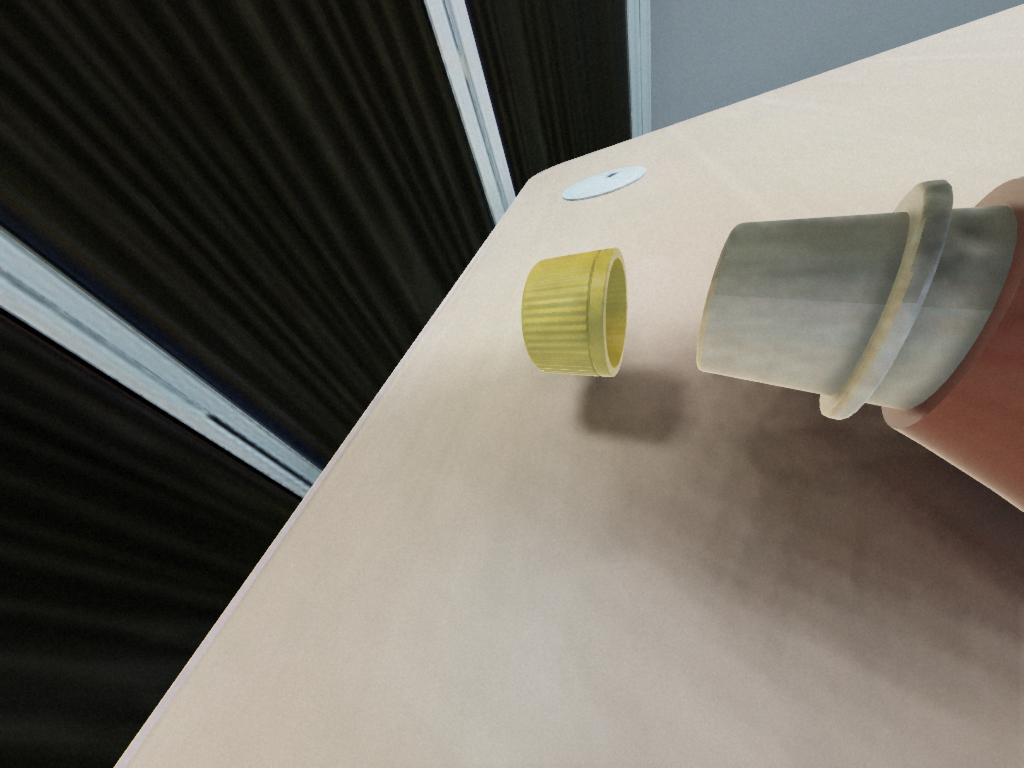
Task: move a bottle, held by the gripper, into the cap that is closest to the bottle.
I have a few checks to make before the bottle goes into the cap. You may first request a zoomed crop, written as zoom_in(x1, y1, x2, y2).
zoom_in(400, 0, 1020, 620)
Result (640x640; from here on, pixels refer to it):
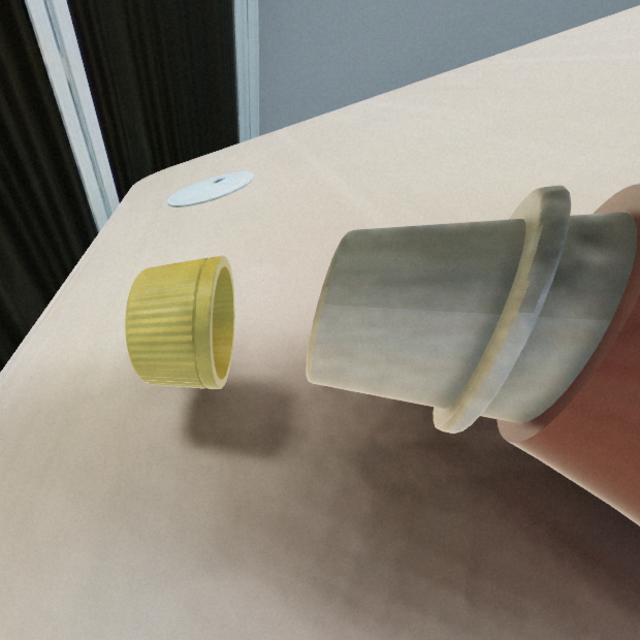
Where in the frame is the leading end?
(327, 311)
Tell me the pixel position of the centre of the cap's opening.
(224, 325)
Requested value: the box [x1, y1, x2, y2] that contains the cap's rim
[212, 266, 233, 379]
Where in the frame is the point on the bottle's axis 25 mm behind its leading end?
(556, 327)
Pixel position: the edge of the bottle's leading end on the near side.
(314, 308)
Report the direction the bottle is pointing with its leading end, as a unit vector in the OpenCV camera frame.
[-0.75, -0.25, 0.61]
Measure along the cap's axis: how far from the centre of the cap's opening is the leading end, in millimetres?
19.4 mm
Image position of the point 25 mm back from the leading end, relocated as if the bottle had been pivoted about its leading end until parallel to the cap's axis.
(546, 299)
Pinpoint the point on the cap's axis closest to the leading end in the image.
(322, 320)
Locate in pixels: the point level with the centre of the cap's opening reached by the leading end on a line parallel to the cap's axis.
(215, 318)
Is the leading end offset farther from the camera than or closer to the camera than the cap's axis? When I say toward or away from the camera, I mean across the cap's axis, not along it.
Closer
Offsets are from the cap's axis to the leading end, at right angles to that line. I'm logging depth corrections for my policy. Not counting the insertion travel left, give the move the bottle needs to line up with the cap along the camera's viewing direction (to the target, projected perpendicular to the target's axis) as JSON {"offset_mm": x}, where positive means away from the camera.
{"offset_mm": 10.3}
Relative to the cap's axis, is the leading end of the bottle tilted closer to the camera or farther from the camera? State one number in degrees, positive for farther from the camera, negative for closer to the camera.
+12
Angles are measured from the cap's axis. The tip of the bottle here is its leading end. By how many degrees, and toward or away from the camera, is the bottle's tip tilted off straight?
12 degrees, away from the camera.
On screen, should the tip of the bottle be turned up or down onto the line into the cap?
down
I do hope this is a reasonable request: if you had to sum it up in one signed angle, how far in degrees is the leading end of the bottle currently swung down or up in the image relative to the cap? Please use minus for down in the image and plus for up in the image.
+8°
